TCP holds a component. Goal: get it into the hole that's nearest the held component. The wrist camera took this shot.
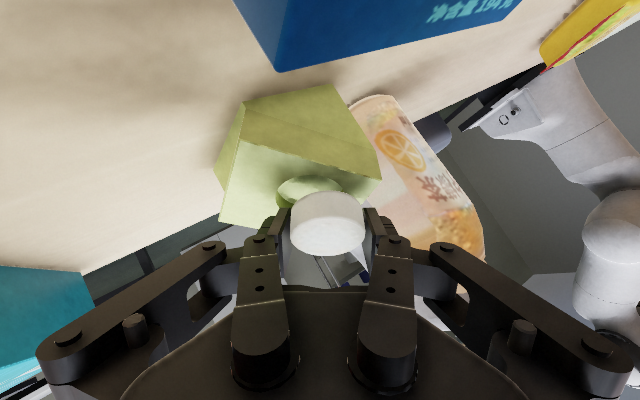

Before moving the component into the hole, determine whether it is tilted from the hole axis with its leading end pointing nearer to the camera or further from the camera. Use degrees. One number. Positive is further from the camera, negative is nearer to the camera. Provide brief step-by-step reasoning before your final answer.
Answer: If it were straight, the component would be seen about 54° from end-on
It's seen about 54° from end-on
Its back end leans 54 - 54 = 0°
Answer: 0
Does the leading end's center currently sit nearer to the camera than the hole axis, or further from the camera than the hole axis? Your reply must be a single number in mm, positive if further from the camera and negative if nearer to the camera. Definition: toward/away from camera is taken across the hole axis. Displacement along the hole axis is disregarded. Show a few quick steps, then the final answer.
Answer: Leading end at (326, 212), hole at (310, 199)
Gap along the axis ≈ 11.6 mm
Pushed straight in, it lands at (325, 196)
Its miss has a component of 2.2 px nearer to the camera
Scale that way ≈ 1.1 px/mm
Offset = 2.2 / 1.1 = 2.0 mm
Answer: -2.0
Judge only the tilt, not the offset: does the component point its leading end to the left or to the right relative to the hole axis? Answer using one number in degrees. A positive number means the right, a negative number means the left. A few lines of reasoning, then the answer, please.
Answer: Leading end at (326, 212)
10 mm back along its center line: (327, 228)
If it were straight, that would be at (327, 228)
The difference has a component of 0.0 px to the right
At about 1.9 px/mm, that's 0.0 / 1.9 = 0.0 mm
Its back end leans asin(0.0 / 10) = 0° that way
Answer: 0
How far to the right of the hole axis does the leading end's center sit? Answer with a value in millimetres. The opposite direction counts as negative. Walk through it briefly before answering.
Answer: Leading end at (326, 212), hole at (310, 199)
Gap along the axis ≈ 11.6 mm
Pushed straight in, it lands at (325, 196)
Its miss has a component of 15.4 px to the right
Scale that way ≈ 1.73 px/mm
Offset = 15.4 / 1.73 = 8.9 mm
Answer: 8.9
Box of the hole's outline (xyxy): [275, 175, 344, 219]
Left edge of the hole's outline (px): (275, 200)
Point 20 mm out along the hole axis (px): (310, 228)
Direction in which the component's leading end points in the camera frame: [-0.03, -0.78, 0.62]
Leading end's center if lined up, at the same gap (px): (310, 215)
